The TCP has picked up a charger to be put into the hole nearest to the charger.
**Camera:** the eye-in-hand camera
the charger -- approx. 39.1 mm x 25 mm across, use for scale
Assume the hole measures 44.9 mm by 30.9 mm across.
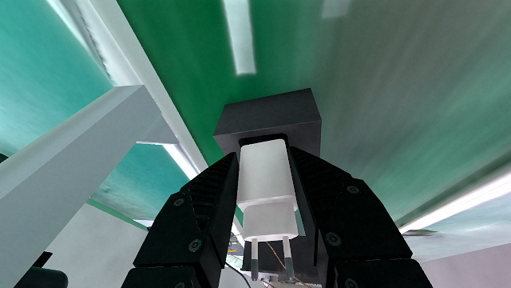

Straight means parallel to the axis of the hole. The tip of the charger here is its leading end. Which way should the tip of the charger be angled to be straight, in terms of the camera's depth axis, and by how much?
Toward the camera, 2°
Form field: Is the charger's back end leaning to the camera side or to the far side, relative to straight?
The back end leans 2° to the camera side.
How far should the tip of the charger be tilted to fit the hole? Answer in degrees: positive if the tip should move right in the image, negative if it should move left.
+5°
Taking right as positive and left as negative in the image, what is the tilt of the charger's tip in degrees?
-5°
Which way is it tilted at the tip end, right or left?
left
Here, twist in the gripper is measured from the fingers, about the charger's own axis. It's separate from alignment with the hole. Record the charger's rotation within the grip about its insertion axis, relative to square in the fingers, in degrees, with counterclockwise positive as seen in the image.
+7°
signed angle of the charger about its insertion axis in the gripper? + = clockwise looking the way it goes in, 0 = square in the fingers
-7°
